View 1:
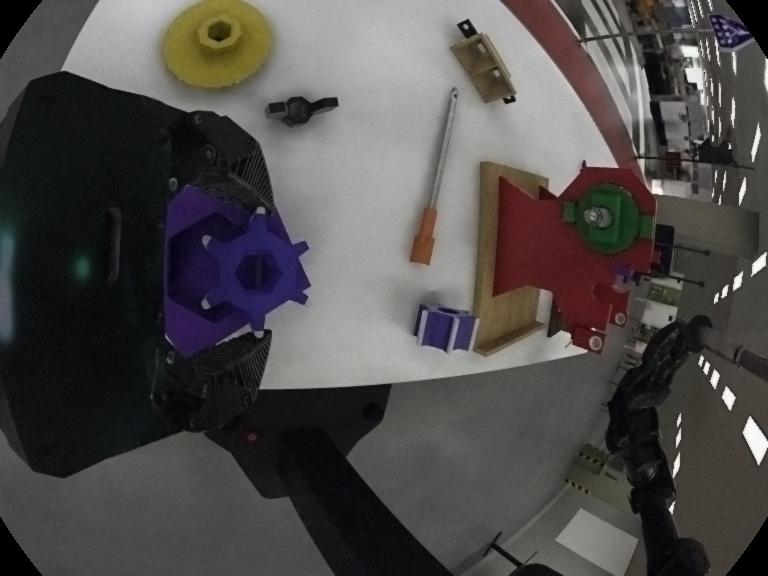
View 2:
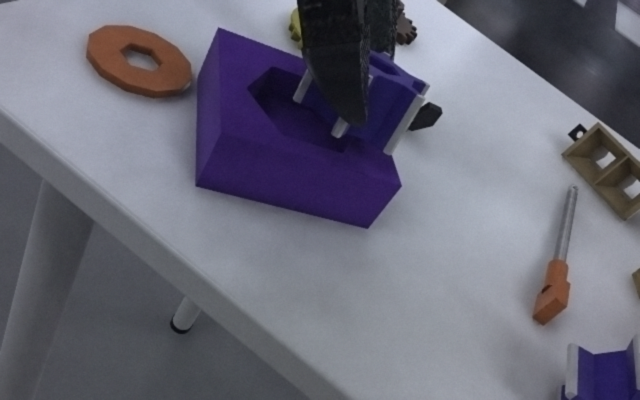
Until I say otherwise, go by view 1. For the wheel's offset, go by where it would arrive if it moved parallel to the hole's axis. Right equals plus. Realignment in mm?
-23.8 mm
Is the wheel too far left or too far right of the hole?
right
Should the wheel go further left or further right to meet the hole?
left
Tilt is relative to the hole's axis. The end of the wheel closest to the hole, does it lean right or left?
It leans right.
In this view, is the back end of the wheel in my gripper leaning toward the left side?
Yes
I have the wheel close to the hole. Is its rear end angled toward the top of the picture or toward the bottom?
Top
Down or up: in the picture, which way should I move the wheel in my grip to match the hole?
up
